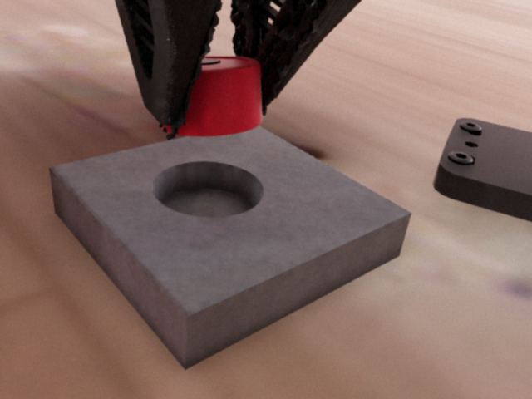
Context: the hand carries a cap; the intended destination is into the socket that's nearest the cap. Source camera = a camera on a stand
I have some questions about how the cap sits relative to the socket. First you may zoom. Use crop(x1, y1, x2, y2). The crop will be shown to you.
crop(120, 20, 360, 260)
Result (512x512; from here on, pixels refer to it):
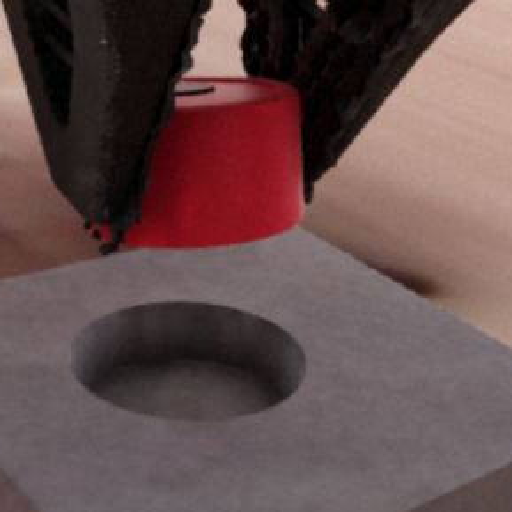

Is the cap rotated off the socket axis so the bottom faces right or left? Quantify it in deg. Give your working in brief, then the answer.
Bottom at x=197, y=220
10 mm back along its center line: x=192, y=153
If it were straight, that would be at x=200, y=156
The difference has a component of 8.2 px left
At about 6.91 px/mm, that's 8.2 / 6.91 = 1.2 mm
Its top leans asin(1.2 / 10) = 7° that way, so its bottom points right
Final answer: right, 7 deg

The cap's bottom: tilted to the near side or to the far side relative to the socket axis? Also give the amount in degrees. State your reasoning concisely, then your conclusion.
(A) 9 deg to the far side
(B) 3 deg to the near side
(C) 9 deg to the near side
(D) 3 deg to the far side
If it were straight, the cap would be seen about 67° from end-on
It's seen about 76° from end-on
Its top leans 76 - 67 = 9° to the far side, so its bottom points to the near side
Final answer: C

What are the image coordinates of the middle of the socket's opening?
x=189, y=355

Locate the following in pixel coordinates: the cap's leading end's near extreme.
x=193, y=250

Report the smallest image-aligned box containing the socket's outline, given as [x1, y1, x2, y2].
[68, 301, 307, 420]

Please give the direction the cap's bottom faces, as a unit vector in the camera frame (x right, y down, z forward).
[0.03, 0.92, 0.39]

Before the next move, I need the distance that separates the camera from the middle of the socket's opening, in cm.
17.8 cm

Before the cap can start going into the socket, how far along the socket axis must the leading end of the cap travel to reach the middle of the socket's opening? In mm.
23.1 mm

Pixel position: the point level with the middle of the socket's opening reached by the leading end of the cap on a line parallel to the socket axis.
x=190, y=354
